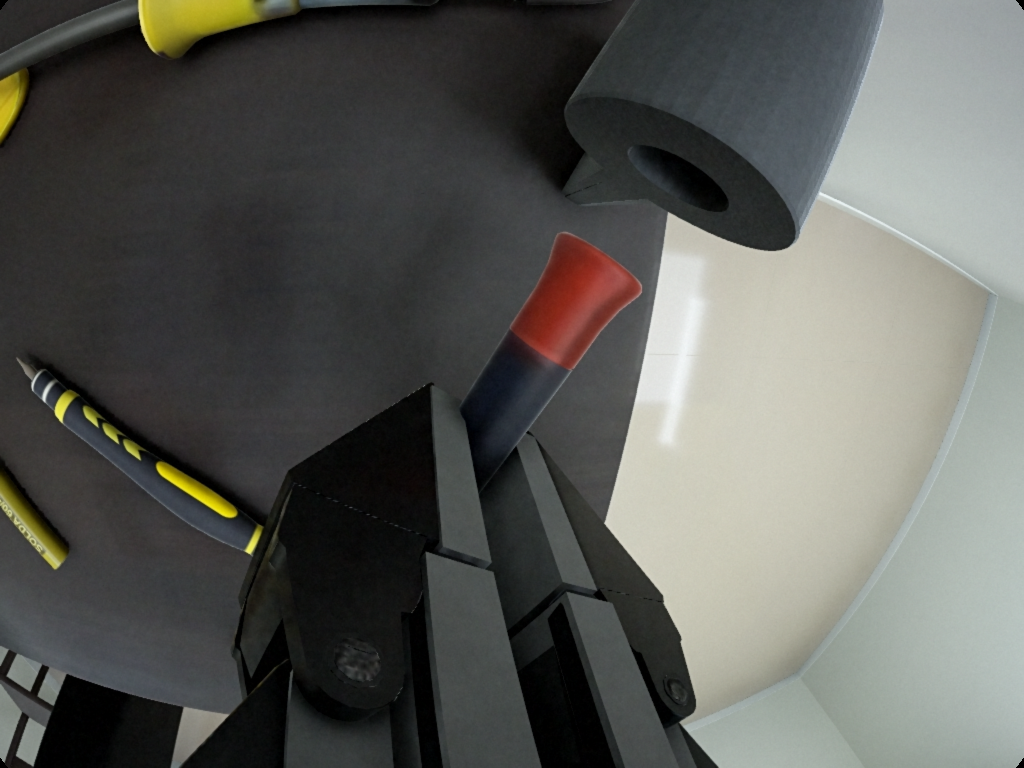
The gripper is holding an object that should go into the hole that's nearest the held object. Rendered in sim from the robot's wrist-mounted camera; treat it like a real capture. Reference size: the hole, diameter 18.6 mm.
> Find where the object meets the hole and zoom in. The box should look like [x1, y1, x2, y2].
[270, 0, 840, 570]
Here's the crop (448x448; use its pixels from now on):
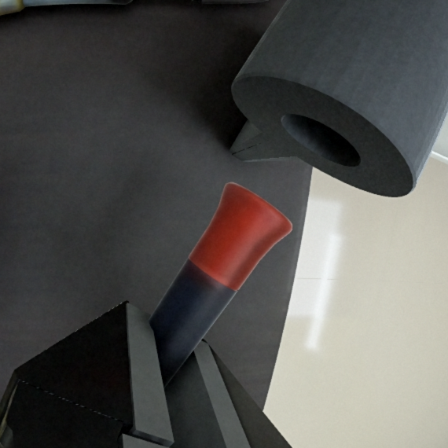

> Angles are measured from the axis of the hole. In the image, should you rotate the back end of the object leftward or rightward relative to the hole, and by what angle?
Rightward, 4°

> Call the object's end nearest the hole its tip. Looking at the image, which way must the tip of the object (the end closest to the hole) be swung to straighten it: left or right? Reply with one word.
left

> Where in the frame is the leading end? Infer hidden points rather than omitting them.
(261, 203)

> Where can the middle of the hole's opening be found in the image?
(320, 141)

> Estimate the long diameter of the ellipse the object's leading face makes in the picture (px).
81

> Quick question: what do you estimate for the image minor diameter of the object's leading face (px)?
10

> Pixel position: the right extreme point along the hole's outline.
(358, 165)

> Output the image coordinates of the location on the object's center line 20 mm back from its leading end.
(206, 283)

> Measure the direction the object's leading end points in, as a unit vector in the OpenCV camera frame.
[0.55, -0.80, -0.22]

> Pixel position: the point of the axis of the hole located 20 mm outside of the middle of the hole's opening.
(274, 221)

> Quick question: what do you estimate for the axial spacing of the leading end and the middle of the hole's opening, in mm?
18.2

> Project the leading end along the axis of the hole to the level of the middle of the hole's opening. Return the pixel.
(302, 131)
